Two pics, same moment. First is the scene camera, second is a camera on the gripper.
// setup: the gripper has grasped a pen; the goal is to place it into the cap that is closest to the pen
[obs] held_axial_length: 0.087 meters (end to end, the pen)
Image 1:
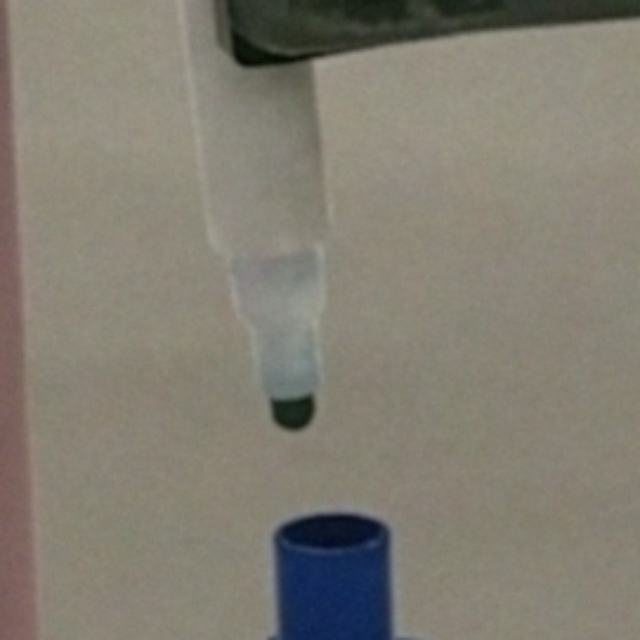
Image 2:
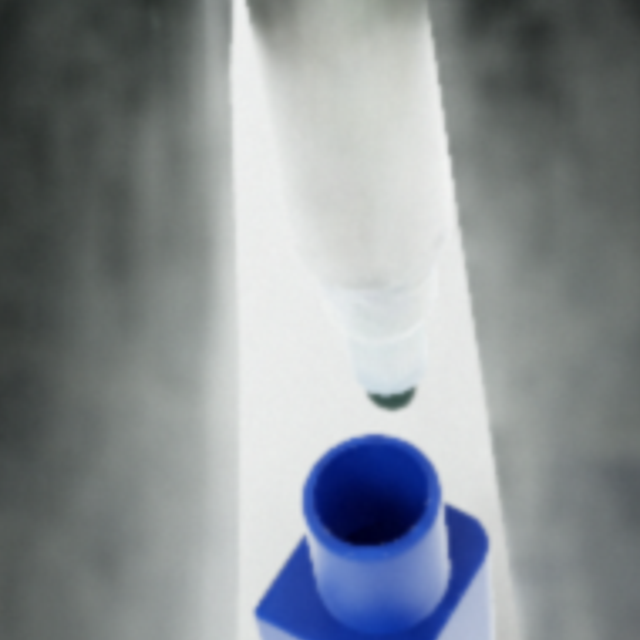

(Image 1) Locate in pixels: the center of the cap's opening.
(331,531)
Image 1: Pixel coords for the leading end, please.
(295,430)
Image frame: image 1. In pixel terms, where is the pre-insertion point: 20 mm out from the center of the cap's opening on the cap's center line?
(321,278)
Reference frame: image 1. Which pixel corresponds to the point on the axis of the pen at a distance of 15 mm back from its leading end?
(272,243)
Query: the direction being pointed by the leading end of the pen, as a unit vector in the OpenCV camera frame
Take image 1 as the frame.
[0.12, 0.91, 0.41]
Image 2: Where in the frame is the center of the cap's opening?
(371,493)
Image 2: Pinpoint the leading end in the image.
(394,399)
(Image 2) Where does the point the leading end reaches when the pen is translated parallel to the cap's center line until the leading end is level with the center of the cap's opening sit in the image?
(402,464)
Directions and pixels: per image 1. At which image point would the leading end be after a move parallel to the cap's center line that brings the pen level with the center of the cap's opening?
(299,525)
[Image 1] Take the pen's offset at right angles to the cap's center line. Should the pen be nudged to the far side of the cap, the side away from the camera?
No
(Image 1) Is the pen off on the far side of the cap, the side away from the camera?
Yes
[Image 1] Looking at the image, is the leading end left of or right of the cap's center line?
Left
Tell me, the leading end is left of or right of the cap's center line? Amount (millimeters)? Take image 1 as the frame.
2.4 mm left
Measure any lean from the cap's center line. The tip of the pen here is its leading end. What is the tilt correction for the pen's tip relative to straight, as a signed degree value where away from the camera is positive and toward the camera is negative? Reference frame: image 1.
-2°
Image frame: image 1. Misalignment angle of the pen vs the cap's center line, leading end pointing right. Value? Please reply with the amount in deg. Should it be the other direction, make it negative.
+4
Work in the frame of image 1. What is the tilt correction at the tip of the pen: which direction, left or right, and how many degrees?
Left, 4°
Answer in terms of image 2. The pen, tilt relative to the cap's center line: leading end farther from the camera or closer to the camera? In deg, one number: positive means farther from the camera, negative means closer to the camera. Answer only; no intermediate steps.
-5
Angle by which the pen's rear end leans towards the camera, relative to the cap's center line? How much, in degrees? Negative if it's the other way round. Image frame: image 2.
-5
